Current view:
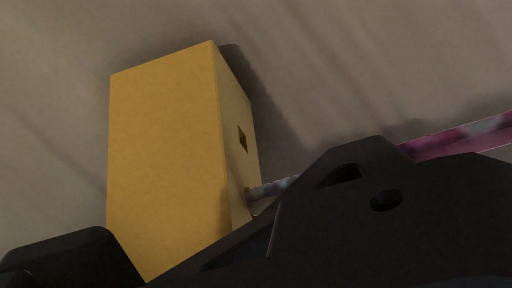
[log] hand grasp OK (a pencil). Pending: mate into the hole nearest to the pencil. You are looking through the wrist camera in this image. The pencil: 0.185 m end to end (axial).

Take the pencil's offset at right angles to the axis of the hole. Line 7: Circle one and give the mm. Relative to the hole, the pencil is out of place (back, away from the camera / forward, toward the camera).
Forward, toward the camera, 5 mm
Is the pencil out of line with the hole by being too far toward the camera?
Yes
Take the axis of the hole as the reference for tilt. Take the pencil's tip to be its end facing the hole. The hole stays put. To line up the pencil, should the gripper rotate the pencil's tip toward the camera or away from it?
Rotate the tip 6° toward the camera.
